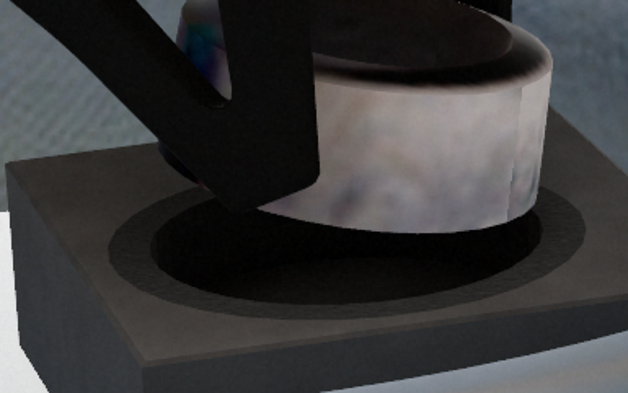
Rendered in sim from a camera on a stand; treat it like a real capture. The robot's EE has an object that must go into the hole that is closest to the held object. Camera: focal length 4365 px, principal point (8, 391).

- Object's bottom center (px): (346, 165)
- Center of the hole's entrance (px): (345, 237)
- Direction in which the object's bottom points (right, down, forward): [-0.12, 0.92, 0.37]
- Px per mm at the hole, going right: 7.0
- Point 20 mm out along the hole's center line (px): (338, 103)
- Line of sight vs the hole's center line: 71°
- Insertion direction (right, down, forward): [0.08, 0.93, 0.36]
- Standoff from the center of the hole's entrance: 8.0 mm
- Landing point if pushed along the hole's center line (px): (349, 217)
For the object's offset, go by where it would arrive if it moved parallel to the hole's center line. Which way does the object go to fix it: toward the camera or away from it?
Toward the camera, 8.5 mm.
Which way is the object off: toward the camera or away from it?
Away from the camera, 8.5 mm.
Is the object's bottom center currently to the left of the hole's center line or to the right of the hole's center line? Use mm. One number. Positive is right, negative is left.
0.7
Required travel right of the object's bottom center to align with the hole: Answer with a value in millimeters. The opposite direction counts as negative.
-0.7
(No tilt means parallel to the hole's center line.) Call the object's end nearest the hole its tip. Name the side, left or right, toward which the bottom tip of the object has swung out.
left
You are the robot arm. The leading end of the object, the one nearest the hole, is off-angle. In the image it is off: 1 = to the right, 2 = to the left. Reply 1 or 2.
2
